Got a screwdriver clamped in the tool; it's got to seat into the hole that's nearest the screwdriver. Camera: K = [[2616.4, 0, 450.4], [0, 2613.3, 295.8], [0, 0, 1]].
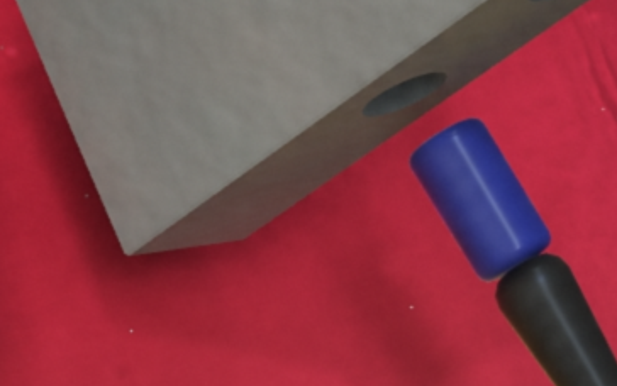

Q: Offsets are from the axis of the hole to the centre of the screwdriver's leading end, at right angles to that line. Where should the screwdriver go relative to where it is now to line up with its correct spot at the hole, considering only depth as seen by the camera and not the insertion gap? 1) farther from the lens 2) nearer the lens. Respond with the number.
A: 2
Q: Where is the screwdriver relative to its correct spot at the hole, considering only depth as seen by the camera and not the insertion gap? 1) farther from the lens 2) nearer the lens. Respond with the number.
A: 1
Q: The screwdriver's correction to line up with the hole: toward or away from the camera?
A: Toward
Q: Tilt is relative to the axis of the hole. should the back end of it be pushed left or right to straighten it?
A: left
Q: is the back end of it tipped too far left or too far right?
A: right
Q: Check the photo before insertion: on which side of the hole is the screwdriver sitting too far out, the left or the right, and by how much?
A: The right, 2.4 mm
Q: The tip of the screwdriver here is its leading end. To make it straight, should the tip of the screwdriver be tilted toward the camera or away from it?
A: The tip should be tilted 6° away from the camera.
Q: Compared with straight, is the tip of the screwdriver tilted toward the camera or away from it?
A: The tip is tilted 6° toward the camera.
